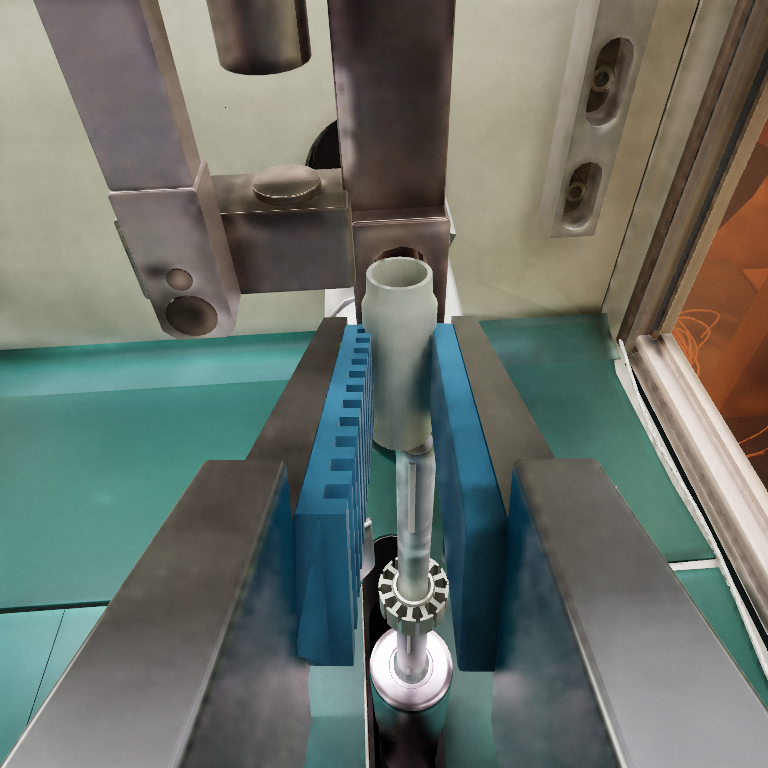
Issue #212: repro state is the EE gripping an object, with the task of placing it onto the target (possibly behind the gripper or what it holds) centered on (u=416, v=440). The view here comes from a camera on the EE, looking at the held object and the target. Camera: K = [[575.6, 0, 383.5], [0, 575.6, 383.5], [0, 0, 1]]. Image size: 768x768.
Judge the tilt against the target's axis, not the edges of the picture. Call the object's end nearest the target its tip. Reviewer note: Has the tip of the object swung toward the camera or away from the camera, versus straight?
The tip has swung 6° toward the camera.
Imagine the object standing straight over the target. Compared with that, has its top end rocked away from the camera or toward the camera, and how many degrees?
Away from the camera, 6 degrees.
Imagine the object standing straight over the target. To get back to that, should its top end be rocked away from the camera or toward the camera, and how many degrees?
Toward the camera, 6 degrees.
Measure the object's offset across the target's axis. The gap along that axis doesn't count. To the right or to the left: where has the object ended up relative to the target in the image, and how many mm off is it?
To the left, 2.9 mm
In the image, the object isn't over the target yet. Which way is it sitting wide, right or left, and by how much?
Left, 2.9 mm
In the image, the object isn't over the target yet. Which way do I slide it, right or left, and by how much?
Right, 2.9 mm
